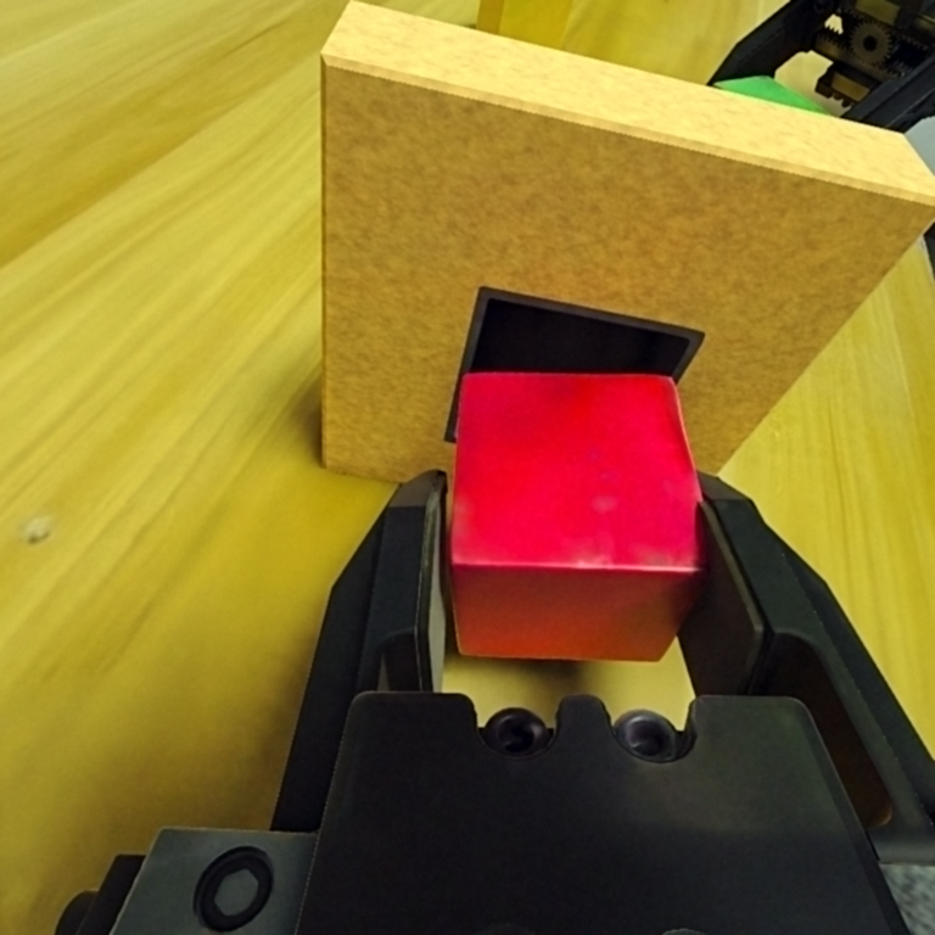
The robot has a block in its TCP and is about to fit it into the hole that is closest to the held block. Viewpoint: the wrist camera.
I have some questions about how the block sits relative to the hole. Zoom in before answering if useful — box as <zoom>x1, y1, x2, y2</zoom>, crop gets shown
<zoom>300, 140, 850, 690</zoom>
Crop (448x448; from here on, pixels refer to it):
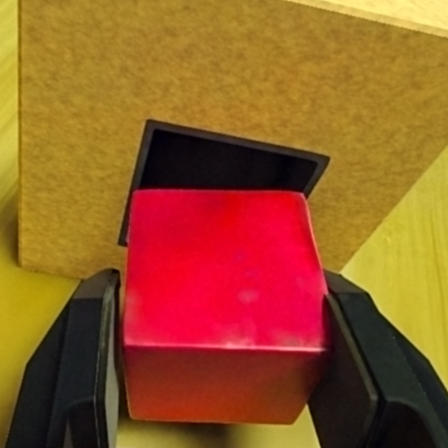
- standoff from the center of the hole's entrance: 9.7 mm
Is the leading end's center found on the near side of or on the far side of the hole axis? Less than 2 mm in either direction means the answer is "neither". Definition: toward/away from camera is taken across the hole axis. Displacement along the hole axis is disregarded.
far side
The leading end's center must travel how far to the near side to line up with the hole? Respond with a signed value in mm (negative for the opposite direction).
3.7
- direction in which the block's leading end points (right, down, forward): [0.05, -0.81, 0.58]
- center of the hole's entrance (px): (213, 206)
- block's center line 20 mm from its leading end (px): (214, 312)
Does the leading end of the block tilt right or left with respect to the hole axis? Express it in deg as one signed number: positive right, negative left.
-1
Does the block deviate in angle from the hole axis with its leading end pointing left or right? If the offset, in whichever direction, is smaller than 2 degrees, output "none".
none
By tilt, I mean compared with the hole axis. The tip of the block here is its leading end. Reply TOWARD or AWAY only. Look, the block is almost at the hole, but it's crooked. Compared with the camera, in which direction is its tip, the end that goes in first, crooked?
TOWARD
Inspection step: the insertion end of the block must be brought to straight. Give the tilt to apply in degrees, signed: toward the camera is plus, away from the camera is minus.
-2°
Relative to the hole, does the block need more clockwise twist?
Yes.
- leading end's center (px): (211, 244)
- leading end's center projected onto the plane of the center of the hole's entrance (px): (210, 216)
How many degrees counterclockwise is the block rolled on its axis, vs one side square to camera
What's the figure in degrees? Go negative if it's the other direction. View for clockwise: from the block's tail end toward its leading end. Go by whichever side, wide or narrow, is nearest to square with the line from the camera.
-7
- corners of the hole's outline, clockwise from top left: (154, 128), (322, 161), (257, 265), (124, 242)
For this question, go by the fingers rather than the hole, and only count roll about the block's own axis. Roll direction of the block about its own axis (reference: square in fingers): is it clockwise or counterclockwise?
clockwise
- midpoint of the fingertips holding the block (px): (213, 271)
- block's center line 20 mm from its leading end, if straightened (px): (212, 310)
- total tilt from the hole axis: 3 degrees
